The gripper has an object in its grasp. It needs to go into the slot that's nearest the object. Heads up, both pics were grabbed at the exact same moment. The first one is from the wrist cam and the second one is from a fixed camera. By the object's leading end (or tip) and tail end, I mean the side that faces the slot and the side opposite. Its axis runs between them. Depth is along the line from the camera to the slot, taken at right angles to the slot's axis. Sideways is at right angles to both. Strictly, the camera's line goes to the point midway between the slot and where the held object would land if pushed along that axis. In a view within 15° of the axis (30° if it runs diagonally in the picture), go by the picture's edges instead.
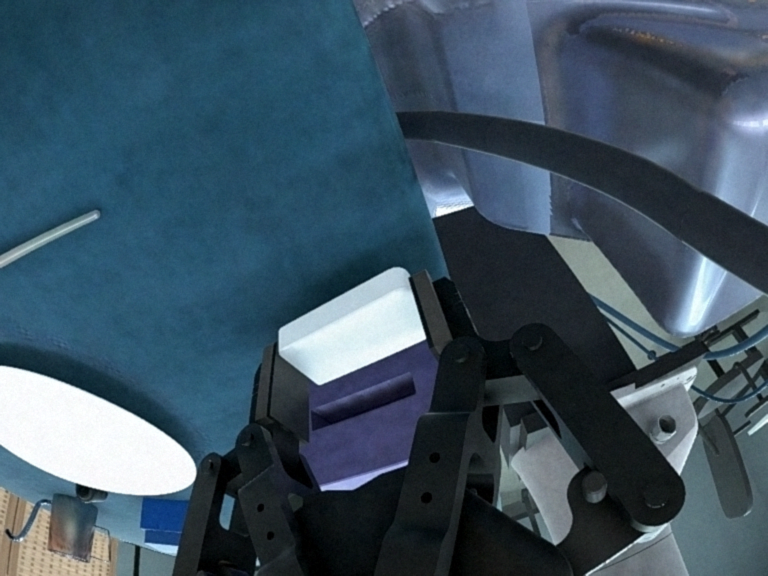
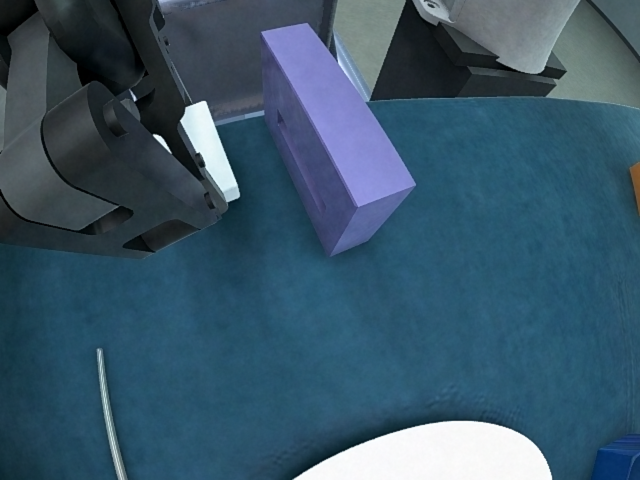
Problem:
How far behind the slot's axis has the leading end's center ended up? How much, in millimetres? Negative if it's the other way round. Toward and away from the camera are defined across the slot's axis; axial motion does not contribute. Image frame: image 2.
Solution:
14
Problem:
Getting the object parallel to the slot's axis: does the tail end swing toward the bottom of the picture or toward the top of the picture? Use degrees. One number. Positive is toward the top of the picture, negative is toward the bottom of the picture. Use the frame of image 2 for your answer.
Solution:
0
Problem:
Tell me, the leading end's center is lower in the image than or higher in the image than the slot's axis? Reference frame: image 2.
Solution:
higher
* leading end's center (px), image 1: (374, 350)
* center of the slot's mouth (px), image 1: (360, 402)
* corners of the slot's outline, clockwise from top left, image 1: (310, 409), (411, 371), (416, 393), (312, 431)
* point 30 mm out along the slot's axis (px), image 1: (327, 375)
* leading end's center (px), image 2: (221, 145)
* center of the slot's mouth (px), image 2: (299, 160)
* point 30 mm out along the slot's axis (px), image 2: (237, 181)
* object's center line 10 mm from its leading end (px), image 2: (202, 152)
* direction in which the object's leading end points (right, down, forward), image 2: [0.90, -0.37, 0.24]
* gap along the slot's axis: 31 mm
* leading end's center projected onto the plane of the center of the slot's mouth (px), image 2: (280, 125)
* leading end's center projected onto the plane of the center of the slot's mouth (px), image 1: (403, 382)
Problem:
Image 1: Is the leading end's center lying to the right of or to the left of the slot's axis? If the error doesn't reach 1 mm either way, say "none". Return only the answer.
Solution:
right
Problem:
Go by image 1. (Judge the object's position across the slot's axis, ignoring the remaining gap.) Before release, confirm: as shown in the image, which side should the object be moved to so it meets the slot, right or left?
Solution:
Left
